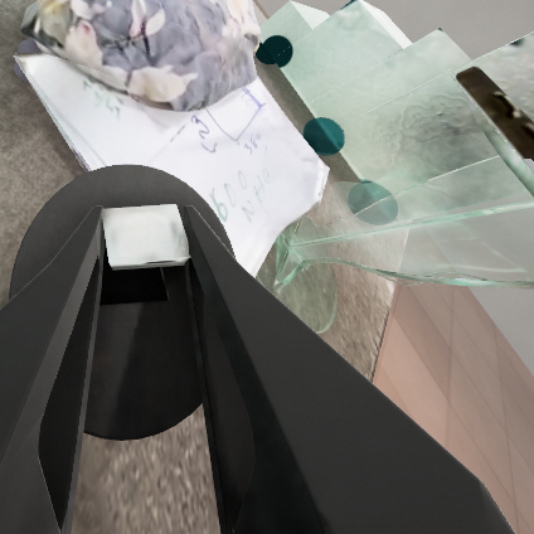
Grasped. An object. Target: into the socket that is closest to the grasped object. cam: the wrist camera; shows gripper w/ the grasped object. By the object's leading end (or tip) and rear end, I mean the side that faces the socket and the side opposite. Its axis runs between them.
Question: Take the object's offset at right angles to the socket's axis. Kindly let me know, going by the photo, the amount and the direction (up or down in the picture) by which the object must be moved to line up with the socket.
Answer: Down, 9.0 mm
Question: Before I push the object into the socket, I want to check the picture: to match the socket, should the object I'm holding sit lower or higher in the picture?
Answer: lower
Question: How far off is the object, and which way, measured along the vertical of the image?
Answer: 9.0 mm toward the top
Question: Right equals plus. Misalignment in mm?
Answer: 7.0 mm
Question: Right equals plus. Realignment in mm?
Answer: -7.0 mm
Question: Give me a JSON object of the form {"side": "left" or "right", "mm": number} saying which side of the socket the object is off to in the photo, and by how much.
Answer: {"side": "right", "mm": 7.0}
